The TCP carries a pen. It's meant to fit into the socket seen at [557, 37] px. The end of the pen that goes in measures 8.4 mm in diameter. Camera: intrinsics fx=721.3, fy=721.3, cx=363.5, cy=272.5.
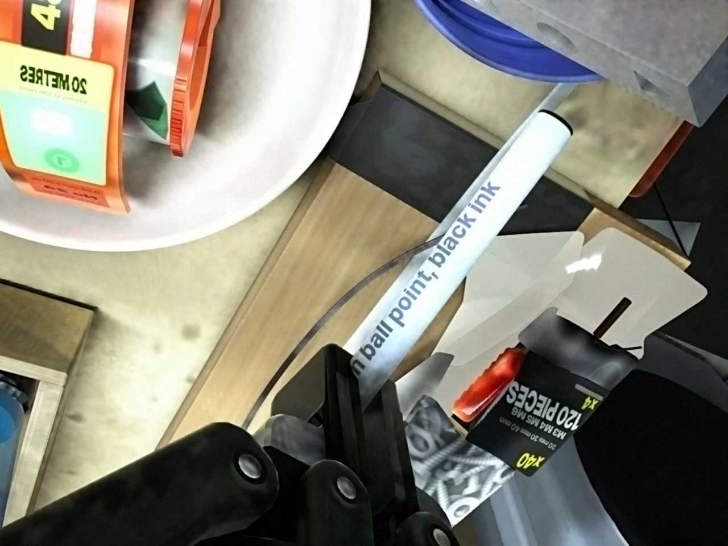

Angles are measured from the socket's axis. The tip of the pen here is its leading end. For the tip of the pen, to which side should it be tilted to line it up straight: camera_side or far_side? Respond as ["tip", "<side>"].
["tip", "camera_side"]

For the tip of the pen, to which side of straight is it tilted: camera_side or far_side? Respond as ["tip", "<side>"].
["tip", "far_side"]

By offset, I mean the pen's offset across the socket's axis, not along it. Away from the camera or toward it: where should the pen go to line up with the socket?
Away from it

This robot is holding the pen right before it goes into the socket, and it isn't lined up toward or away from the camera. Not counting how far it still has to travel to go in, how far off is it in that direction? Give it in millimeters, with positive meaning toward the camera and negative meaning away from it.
+10.4 mm
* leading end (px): (557,120)
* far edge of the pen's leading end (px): (553,124)
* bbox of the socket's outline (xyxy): [536, 22, 577, 53]
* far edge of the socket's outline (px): (553,43)
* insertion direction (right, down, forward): [0.59, -0.79, -0.16]
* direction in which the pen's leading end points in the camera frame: [0.60, -0.80, -0.05]
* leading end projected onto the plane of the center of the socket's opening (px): (606,56)
